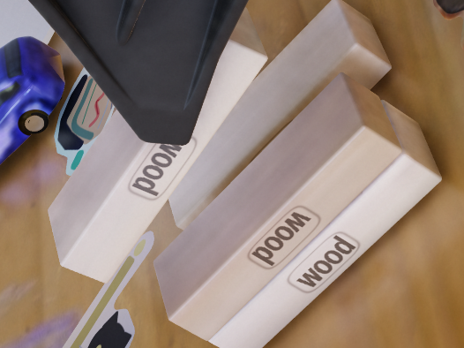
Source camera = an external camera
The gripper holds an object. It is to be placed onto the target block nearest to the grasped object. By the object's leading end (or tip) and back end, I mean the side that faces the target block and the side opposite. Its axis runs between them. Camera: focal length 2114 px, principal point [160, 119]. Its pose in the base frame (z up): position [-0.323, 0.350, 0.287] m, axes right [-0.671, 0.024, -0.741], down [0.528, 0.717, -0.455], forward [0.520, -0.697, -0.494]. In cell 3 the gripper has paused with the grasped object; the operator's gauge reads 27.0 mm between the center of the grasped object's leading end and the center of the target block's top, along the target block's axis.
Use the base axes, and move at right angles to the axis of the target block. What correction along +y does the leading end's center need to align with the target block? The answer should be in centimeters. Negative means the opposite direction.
0.0

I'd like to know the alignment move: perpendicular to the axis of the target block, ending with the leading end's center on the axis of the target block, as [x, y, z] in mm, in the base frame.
[0.3, 0.3, 0.0]

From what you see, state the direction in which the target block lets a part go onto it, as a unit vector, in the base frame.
[0.00, 0.00, -1.00]

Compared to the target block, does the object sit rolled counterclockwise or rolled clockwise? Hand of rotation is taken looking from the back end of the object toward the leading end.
counterclockwise

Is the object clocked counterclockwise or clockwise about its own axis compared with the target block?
counterclockwise

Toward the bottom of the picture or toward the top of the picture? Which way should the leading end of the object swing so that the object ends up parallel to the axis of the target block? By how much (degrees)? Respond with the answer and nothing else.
down, 7.1°

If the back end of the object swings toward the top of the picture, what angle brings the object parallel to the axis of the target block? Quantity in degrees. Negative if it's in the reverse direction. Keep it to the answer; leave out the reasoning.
7.1

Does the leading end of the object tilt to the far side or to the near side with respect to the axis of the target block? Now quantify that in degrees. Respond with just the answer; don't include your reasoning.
near side, 4.3°

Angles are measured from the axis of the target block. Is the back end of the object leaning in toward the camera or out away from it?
away

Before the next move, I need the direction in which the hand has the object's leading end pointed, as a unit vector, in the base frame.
[-0.14, -0.02, -0.99]
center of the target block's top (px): [253, 196]
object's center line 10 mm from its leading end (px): [144, 133]
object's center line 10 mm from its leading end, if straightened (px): [147, 129]
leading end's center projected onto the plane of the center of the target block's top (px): [254, 194]
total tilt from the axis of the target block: 8.3°
